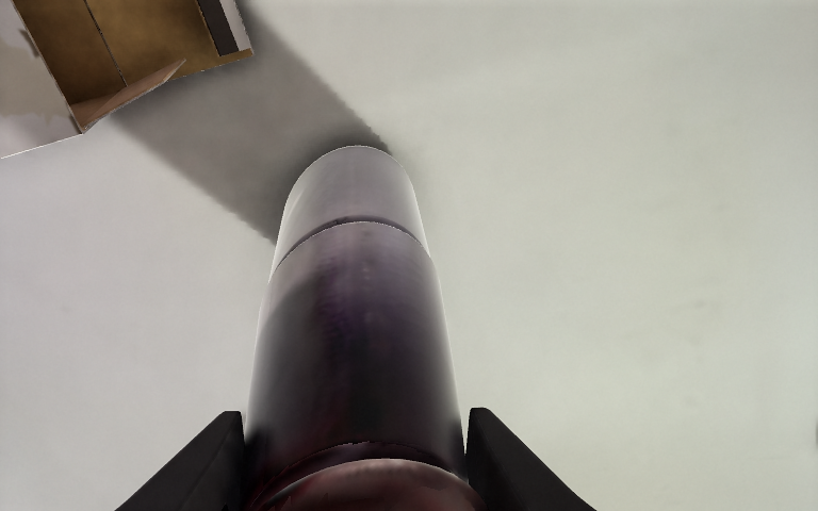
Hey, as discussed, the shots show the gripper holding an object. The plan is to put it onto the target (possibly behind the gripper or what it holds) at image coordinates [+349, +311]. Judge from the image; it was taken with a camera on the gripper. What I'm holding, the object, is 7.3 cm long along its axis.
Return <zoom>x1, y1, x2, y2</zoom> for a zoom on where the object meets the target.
<zoom>150, 81, 580, 511</zoom>
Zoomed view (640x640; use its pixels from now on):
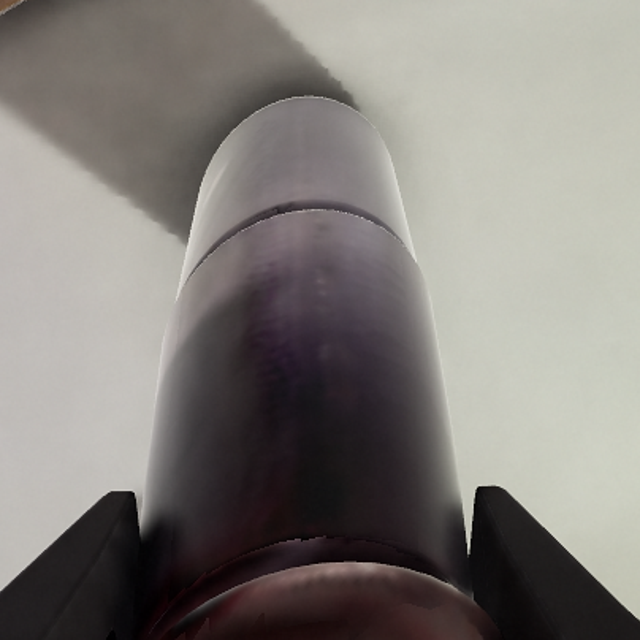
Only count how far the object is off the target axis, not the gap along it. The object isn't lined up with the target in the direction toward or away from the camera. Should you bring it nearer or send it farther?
Farther
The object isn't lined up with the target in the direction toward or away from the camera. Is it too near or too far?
Too near
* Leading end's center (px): (297, 353)
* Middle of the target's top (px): (297, 343)
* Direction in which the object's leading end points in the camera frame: [-0.09, -0.49, 0.87]
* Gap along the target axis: 5.4 mm
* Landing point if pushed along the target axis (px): (297, 333)
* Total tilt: 1°
